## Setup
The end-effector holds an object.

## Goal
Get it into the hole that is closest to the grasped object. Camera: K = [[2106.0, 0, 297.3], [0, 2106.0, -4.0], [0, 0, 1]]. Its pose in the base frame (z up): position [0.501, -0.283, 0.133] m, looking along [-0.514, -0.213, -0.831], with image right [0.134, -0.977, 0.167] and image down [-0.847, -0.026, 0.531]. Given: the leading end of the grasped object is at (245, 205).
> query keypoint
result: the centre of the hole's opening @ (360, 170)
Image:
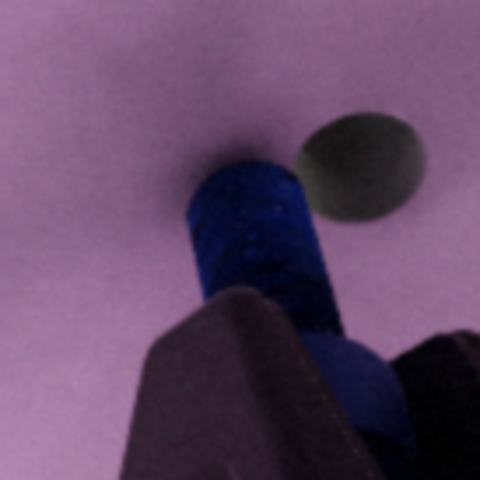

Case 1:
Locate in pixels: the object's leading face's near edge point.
(231, 158)
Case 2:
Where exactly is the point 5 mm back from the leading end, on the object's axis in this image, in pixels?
(256, 252)
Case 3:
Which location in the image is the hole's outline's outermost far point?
(373, 220)
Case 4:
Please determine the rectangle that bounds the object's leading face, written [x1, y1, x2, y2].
[184, 155, 306, 253]
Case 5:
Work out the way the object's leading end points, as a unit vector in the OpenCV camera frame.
[-0.16, -0.53, 0.83]
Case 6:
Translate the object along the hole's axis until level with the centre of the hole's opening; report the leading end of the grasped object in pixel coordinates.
(243, 195)
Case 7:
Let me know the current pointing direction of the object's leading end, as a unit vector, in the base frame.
[0.00, -0.01, -1.00]
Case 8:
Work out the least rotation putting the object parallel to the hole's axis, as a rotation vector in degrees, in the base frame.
[0, 0, 0]
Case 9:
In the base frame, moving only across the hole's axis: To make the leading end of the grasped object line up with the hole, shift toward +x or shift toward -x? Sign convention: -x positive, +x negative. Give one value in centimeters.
-0.22
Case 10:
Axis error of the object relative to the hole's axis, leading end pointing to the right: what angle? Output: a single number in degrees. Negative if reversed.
0
